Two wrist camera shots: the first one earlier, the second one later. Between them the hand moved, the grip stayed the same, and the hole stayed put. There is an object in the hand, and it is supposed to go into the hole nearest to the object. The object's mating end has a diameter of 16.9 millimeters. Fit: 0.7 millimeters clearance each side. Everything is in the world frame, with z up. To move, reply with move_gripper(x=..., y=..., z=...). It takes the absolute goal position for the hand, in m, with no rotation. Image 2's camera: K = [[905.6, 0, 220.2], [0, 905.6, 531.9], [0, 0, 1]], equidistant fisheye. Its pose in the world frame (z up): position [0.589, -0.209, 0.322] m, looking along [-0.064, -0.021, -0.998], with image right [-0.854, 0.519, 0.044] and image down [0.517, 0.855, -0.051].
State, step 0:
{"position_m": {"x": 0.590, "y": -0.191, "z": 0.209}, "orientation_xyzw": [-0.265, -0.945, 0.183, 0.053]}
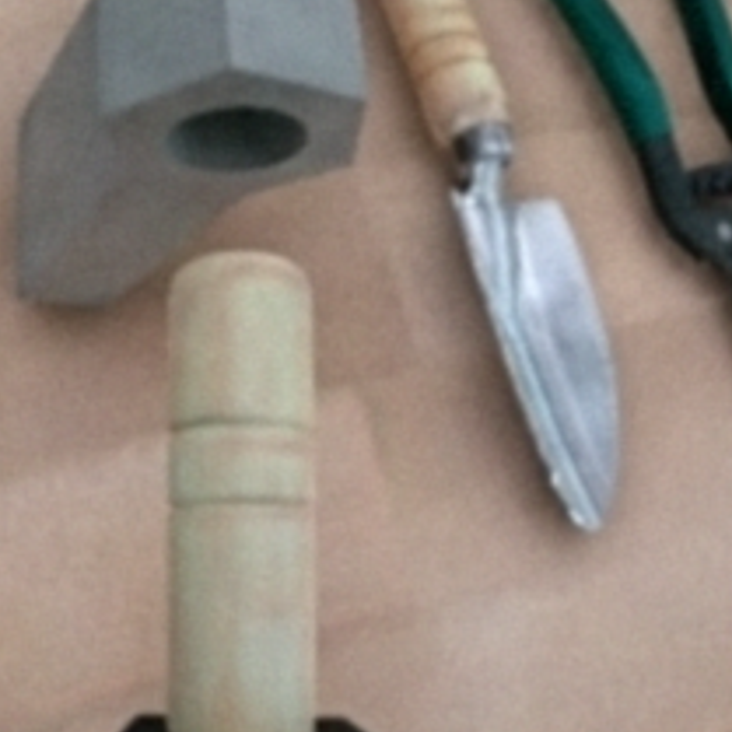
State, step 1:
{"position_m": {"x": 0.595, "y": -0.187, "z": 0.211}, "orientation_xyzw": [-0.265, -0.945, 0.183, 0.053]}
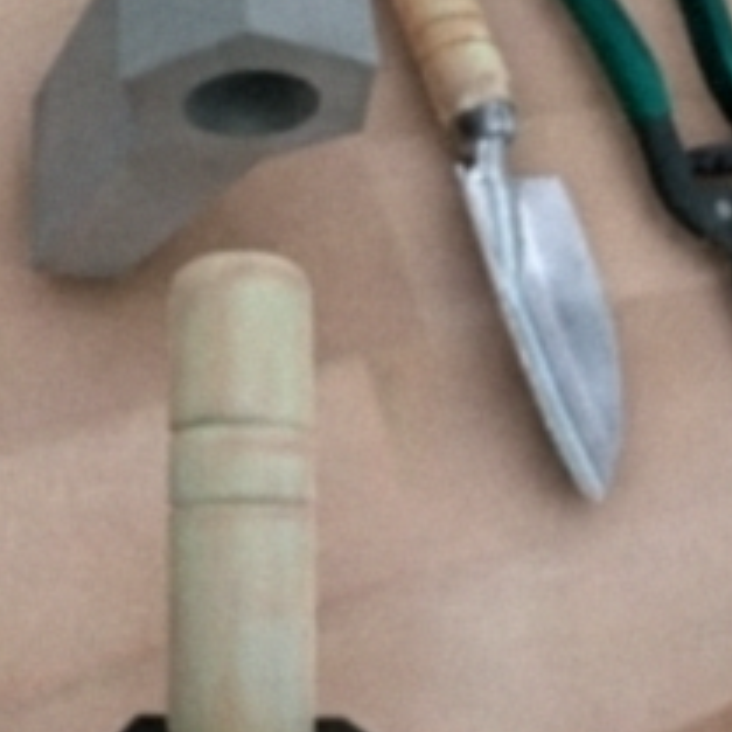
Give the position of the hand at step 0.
{"x": 0.590, "y": -0.191, "z": 0.209}
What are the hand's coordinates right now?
{"x": 0.595, "y": -0.187, "z": 0.211}
